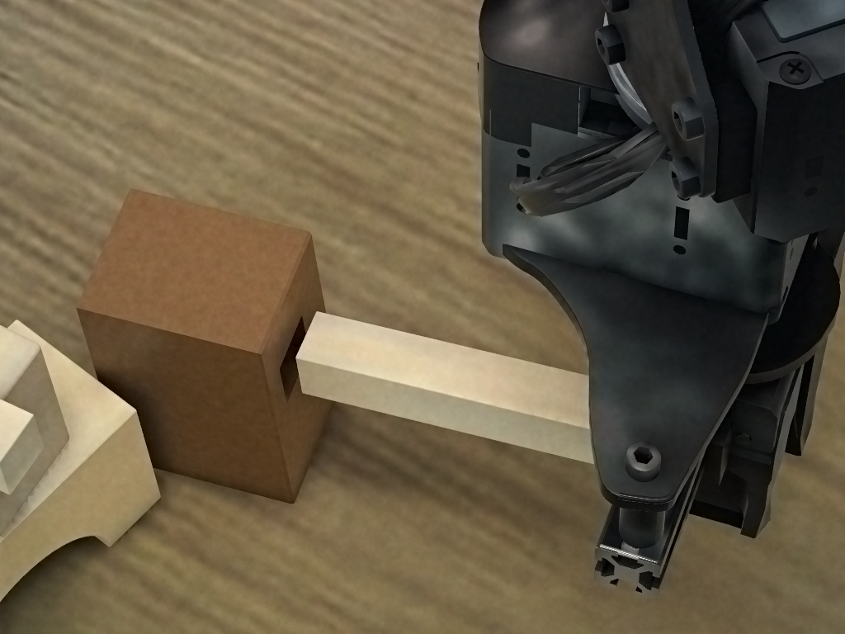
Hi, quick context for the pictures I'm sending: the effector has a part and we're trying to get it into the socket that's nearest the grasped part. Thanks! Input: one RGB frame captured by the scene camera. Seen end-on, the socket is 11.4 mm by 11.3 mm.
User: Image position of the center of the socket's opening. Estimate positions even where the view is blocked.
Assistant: (294, 359)
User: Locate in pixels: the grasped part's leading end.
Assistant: (309, 352)
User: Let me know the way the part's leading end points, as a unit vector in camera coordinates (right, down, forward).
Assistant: [-0.94, -0.22, 0.26]
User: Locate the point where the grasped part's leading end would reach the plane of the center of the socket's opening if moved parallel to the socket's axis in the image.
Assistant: (292, 347)
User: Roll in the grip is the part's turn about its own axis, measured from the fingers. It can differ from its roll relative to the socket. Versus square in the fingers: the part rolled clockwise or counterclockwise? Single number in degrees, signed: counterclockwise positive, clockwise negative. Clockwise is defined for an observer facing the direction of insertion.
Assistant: -0.3
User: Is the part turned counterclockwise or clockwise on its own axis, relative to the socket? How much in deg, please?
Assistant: clockwise, 4.6°
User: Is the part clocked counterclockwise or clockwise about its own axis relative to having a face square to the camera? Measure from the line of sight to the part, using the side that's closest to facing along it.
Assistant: clockwise
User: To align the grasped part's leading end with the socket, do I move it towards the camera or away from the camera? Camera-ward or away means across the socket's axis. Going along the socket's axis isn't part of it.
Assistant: away
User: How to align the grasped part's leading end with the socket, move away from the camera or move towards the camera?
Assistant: away
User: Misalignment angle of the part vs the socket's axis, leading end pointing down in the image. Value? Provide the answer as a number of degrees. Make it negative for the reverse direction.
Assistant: 0.5
